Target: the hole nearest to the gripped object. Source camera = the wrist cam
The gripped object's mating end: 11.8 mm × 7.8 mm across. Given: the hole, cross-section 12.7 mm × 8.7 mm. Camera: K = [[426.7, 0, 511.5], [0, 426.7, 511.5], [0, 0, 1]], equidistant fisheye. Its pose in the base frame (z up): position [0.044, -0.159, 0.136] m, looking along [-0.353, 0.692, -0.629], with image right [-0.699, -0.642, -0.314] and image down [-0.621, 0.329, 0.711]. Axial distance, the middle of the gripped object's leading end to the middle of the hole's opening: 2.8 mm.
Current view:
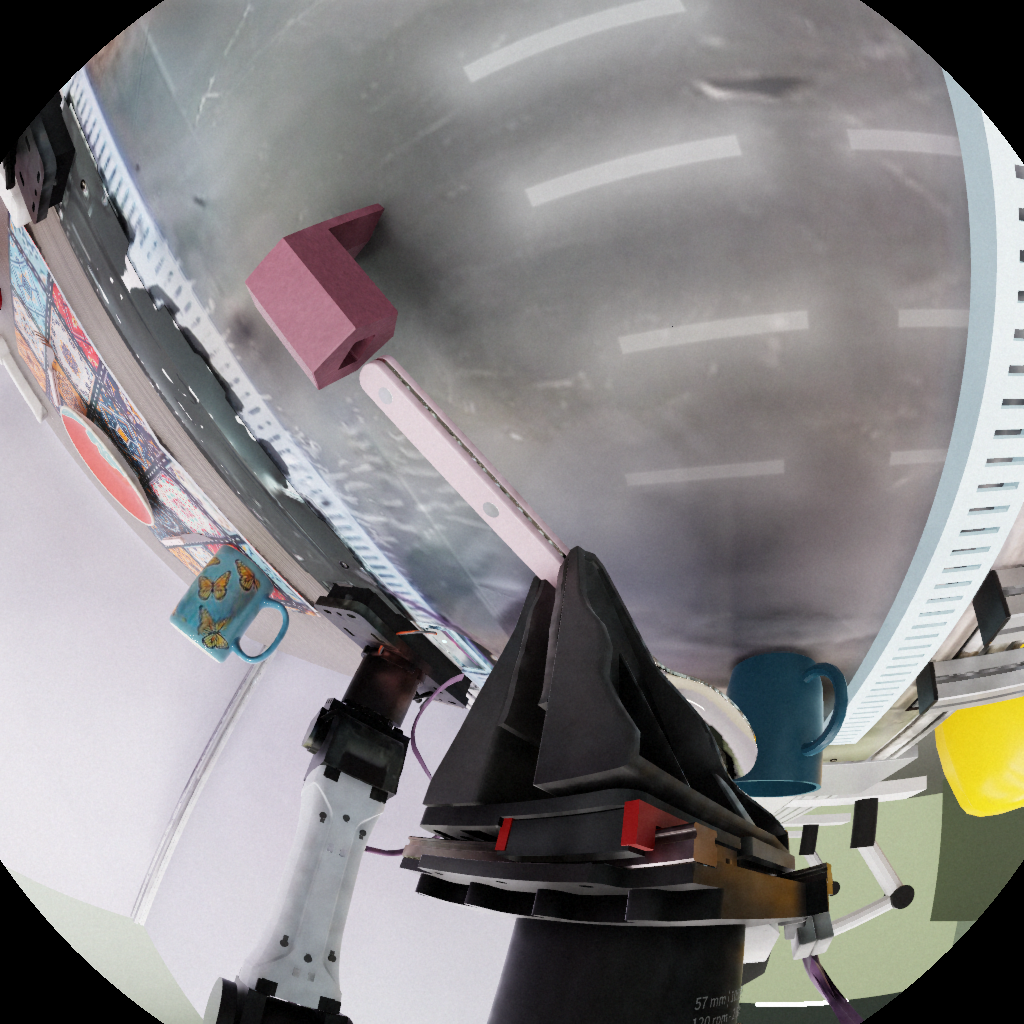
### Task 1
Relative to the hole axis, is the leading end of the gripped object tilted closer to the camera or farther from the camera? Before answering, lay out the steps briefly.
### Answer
If it were straight, the gripped object would be seen about 75° from end-on
It's seen about 72° from end-on
Its back end leans 75 - 72 = 3° closer to the camera, so its leading end points farther from the camera
Answer: Farther
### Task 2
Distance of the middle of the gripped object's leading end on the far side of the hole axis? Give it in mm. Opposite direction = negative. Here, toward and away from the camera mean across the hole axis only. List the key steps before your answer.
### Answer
Leading end at (369,364), hole at (356,352)
Gap along the axis ≈ 2.8 mm
Pushed straight in, it lands at (363,357)
Its miss has a component of 8.8 px farther from the camera
Scale that way ≈ 0.98 px/mm
Offset = 8.8 / 0.98 = 9.0 mm
Answer: 9.0
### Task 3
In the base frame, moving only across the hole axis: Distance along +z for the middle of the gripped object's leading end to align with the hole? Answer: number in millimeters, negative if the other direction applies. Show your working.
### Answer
Move right ≈ -0.7 mm, along [-0.16, -0.67, -0.72]
Move farther from the camera ≈ -9.0 mm, along [-0.14, 0.74, -0.66]
z: -0.7 × -0.72 + -9.0 × -0.66 = 6.4 mm
Answer: 6.4
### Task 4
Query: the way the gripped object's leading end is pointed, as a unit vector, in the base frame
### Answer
[0.98, 0.07, -0.20]
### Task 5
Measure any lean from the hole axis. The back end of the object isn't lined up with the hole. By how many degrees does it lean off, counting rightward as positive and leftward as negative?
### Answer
+3°
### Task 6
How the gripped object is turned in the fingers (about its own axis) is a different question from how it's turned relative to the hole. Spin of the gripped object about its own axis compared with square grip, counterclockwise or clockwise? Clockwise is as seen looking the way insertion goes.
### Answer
Counterclockwise
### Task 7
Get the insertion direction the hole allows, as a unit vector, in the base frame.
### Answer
[0.98, 0.00, -0.21]
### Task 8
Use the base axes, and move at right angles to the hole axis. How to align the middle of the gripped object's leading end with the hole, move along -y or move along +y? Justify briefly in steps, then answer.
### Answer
Move right ≈ -0.7 mm, along [-0.16, -0.67, -0.72]
Move farther from the camera ≈ -9.0 mm, along [-0.14, 0.74, -0.66]
y: -0.7 × -0.67 + -9.0 × 0.74 = -6.2 mm
Answer: -y
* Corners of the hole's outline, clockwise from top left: (354,342), (376,333), (358,360), (337,370)
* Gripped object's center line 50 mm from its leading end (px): (481,486)
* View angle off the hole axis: 72°
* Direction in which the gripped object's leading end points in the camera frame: [-0.67, -0.73, -0.17]
